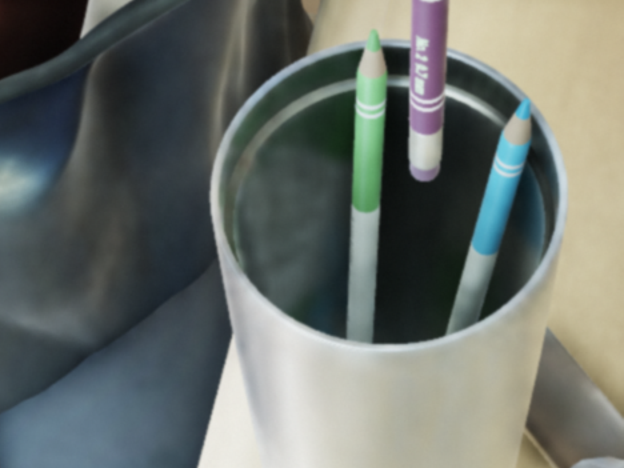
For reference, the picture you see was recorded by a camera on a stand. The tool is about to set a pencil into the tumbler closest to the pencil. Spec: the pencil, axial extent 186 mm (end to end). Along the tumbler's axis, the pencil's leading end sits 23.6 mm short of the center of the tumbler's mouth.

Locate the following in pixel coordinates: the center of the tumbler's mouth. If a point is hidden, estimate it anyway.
(388, 188)

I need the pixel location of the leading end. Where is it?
(424, 170)

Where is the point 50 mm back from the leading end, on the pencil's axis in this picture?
(428, 42)

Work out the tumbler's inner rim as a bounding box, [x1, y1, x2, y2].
[218, 44, 560, 343]

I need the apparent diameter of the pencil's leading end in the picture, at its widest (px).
29 px

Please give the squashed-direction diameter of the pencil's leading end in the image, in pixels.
25 px

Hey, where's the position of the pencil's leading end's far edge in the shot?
(424, 158)

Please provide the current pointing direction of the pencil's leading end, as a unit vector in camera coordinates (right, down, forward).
[0.04, 0.45, 0.89]

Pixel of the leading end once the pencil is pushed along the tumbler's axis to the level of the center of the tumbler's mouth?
(423, 223)

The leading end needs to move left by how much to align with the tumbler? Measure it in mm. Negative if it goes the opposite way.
+7.7

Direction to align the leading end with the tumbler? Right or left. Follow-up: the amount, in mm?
left, 7.7 mm

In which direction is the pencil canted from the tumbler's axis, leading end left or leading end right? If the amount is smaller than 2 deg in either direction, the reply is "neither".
neither

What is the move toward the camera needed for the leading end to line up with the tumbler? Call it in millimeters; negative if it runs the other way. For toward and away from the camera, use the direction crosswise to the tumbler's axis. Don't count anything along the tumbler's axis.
-8.5

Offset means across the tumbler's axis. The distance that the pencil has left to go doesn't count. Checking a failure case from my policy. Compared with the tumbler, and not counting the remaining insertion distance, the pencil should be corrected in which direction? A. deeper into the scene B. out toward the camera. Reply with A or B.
A
